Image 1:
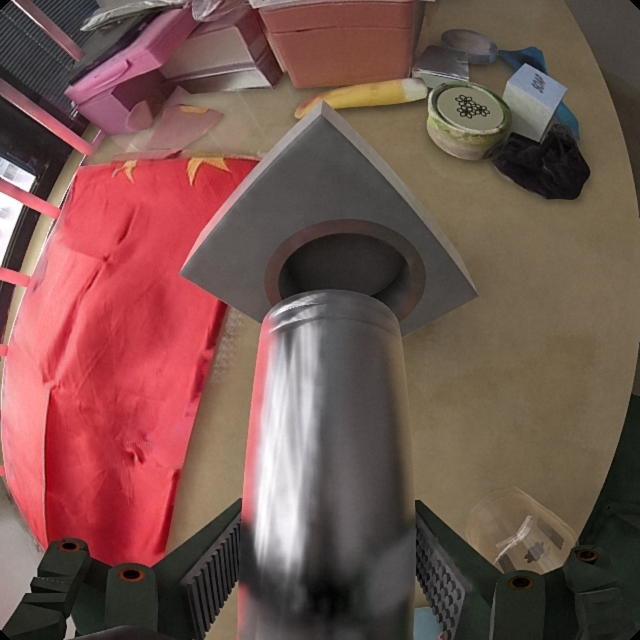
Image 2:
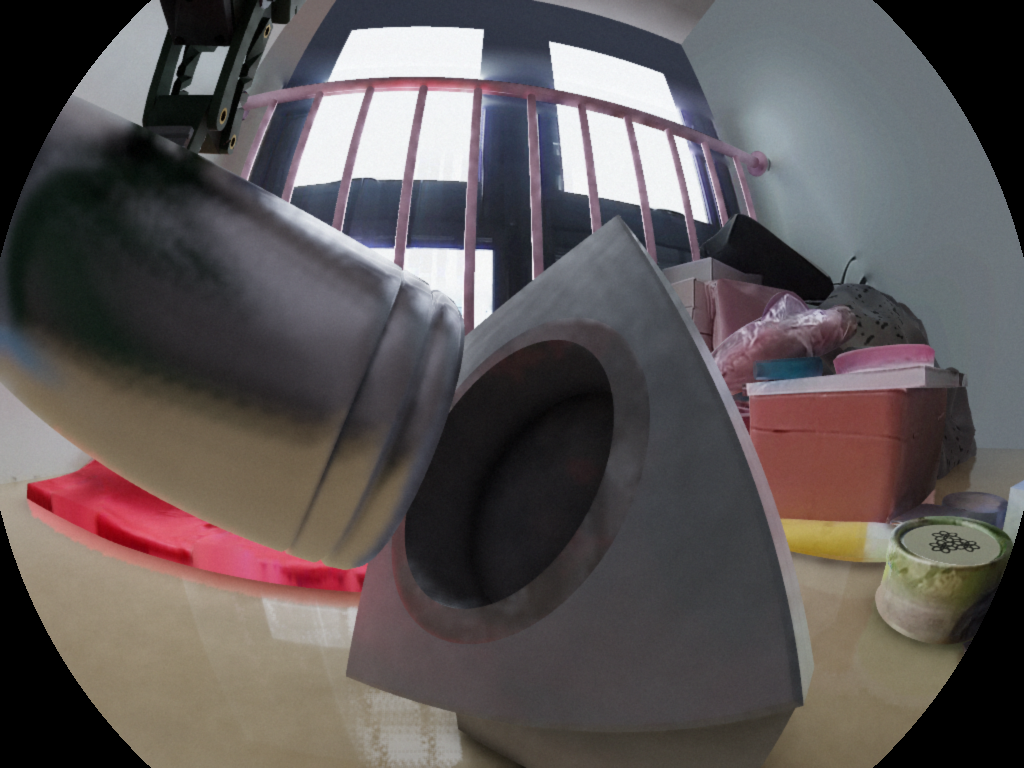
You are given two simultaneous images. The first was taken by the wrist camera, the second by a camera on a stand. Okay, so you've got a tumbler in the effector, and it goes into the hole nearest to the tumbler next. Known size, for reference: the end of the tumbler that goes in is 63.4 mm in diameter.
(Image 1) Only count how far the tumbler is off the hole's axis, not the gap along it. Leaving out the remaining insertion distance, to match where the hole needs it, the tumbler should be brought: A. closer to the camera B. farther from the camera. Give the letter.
A
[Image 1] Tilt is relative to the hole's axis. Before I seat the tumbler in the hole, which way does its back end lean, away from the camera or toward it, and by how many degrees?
Away from the camera, by 7 degrees.
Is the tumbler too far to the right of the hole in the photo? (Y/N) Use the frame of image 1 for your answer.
N
